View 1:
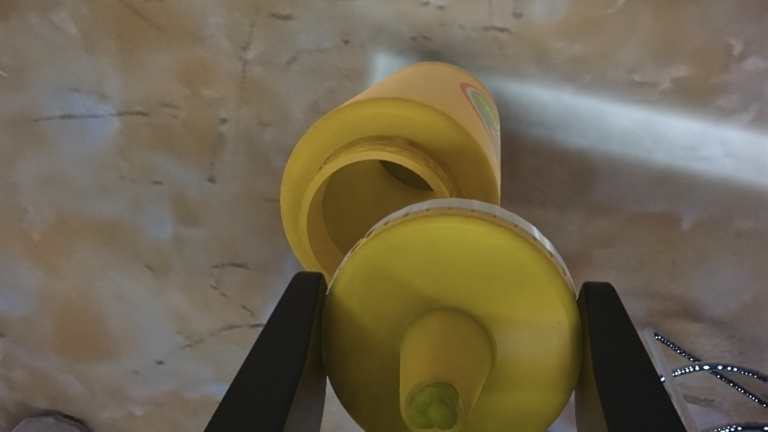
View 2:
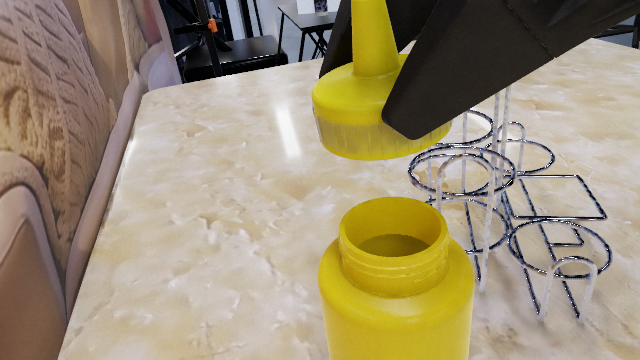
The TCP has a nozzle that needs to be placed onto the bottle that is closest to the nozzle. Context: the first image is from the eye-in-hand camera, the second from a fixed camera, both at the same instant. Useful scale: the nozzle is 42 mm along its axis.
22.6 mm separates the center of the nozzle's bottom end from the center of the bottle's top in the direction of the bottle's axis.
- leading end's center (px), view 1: (454, 315)
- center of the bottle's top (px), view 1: (376, 229)
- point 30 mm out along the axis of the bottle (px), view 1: (345, 283)
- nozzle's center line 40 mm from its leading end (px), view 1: (431, 422)
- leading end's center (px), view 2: (384, 126)
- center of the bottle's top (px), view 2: (392, 225)
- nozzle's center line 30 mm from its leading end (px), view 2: (370, 21)
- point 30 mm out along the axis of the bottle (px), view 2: (388, 128)
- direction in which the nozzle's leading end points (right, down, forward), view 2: [0.20, 0.82, 0.53]
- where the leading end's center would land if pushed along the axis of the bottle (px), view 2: (387, 191)
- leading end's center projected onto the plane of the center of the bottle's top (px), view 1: (461, 269)
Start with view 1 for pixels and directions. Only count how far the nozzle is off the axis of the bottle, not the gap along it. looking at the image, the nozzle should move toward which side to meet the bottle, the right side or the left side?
the left side
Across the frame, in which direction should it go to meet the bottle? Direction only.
left
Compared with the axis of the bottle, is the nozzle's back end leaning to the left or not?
yes
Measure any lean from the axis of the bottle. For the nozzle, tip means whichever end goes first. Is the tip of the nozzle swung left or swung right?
It's swung right.
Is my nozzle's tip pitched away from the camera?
Yes.
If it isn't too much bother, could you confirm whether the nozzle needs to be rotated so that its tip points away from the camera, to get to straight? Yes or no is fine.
No
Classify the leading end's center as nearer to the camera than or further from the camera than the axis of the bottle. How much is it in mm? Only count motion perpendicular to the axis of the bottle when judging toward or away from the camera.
further, 2.2 mm
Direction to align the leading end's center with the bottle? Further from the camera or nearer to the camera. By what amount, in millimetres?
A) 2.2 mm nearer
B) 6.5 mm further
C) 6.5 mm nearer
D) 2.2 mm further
A
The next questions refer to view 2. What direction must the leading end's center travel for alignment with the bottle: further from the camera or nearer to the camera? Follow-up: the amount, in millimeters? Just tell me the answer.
nearer, 17.9 mm
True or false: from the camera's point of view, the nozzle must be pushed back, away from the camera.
False
